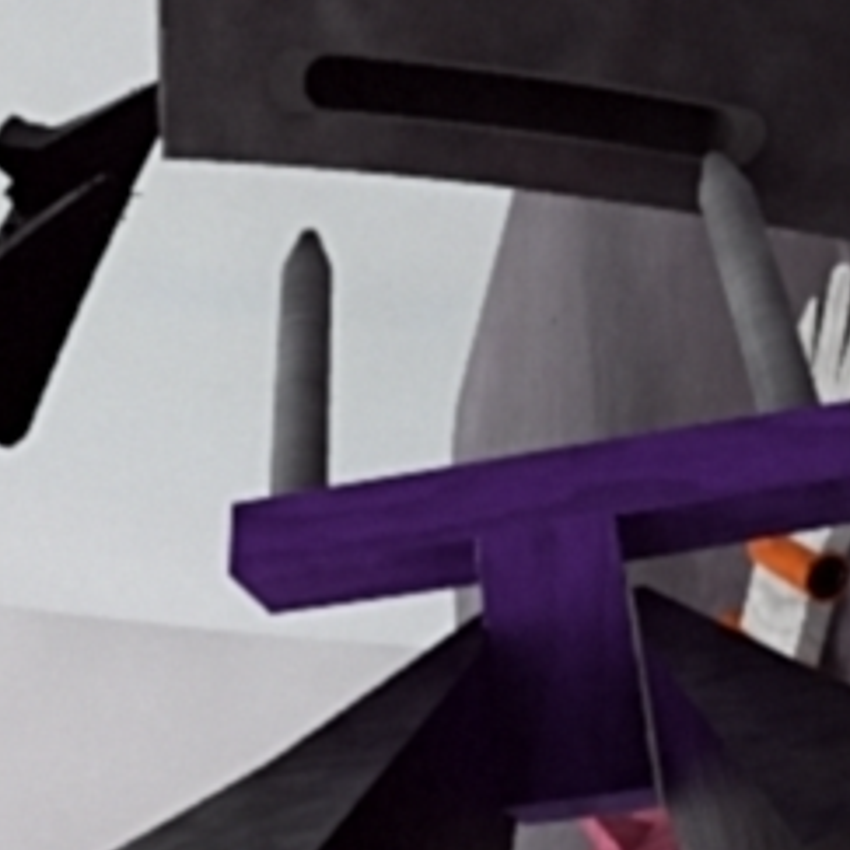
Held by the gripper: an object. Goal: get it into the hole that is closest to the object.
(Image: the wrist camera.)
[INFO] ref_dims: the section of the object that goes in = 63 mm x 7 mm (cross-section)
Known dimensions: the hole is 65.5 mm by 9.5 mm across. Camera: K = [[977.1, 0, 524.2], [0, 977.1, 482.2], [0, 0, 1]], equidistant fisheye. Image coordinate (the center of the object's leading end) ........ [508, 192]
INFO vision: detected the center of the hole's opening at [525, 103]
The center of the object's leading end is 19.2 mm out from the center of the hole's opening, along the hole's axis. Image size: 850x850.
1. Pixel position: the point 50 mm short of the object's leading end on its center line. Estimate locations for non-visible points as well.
[549, 526]
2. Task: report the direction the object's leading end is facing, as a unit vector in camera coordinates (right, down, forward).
[-0.10, -0.87, 0.48]
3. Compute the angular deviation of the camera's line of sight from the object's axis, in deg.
44°
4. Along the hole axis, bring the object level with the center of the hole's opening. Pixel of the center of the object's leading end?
[502, 120]
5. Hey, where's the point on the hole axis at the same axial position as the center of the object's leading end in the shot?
[533, 174]
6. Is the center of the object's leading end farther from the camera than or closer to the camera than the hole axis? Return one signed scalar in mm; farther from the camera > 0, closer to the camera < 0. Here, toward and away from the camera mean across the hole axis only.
2
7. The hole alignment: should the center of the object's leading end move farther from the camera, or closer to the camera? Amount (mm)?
Closer, 2 mm
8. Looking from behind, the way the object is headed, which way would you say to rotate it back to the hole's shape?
Clockwise.
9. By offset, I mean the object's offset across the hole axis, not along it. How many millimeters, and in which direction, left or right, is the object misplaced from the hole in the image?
4 mm, left
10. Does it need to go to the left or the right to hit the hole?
right
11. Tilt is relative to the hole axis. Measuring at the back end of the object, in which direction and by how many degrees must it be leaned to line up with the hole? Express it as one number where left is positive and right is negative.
+2°
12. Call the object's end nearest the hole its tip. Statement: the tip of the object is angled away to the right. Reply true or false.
false
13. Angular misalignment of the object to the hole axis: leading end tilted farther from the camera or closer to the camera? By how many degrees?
Closer, 9°
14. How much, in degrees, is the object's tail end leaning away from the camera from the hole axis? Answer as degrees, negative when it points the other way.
9
